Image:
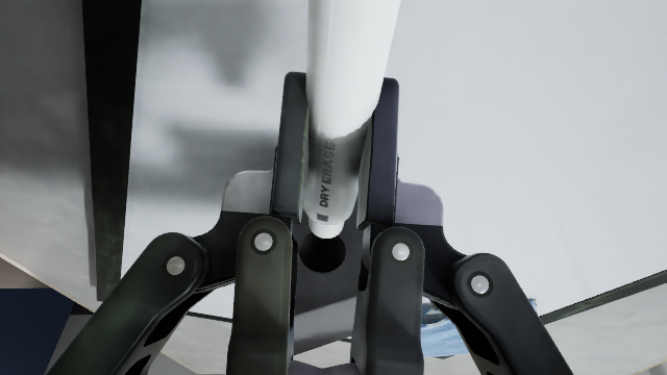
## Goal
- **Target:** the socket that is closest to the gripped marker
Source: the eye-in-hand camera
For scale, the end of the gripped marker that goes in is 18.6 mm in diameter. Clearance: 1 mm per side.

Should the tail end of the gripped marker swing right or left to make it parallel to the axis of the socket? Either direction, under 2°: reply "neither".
neither
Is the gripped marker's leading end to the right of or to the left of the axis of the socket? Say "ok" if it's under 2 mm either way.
ok
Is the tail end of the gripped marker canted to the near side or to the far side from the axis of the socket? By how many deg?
0°
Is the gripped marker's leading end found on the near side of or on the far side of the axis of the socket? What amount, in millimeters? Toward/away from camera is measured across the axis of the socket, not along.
1.9 mm to the near side
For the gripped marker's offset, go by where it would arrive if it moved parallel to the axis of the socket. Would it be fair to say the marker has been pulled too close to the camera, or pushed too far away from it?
pulled
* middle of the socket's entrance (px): (322, 250)
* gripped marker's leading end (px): (325, 224)
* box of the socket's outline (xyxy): [298, 230, 345, 272]
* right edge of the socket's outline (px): (345, 252)
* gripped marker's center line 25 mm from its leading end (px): (330, 185)
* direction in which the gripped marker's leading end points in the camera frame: [-0.08, 0.59, 0.80]
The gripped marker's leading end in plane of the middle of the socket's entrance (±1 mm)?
no
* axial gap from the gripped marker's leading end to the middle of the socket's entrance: 25.1 mm
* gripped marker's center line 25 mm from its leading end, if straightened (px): (329, 185)
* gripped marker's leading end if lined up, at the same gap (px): (325, 220)
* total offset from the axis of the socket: 2.0 mm
